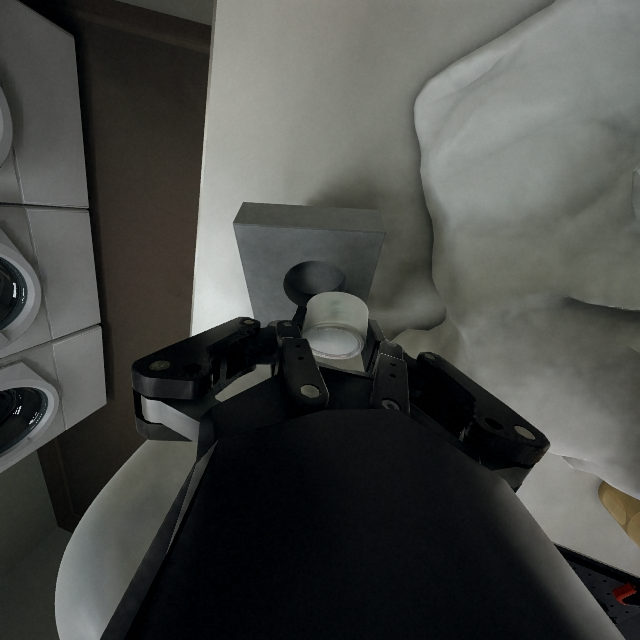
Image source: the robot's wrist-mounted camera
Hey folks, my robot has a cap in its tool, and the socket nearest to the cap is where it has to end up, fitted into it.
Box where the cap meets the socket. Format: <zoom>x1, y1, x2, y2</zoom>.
<zoom>230, 210, 420, 400</zoom>
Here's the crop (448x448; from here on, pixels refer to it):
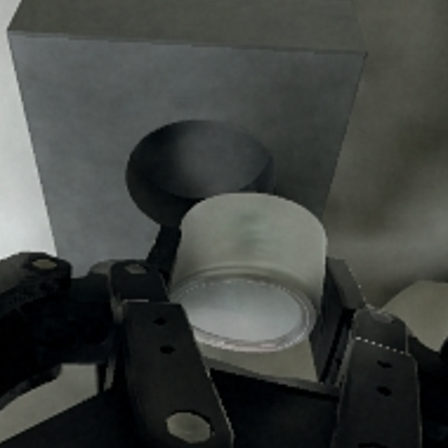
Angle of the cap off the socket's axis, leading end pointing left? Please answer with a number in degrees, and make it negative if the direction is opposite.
-7
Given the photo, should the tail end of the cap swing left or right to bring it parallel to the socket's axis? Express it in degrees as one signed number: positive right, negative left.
7
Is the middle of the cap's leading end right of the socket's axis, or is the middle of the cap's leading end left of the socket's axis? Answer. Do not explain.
Right
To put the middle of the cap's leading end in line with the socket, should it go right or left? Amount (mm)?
Left, 15.4 mm
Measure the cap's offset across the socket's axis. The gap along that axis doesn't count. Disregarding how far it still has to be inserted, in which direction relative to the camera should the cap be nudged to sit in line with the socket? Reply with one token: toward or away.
toward
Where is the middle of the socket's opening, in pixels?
[201, 182]
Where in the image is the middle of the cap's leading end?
[252, 242]
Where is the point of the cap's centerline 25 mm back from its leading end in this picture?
[243, 312]
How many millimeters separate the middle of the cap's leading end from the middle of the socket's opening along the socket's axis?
13.7 mm
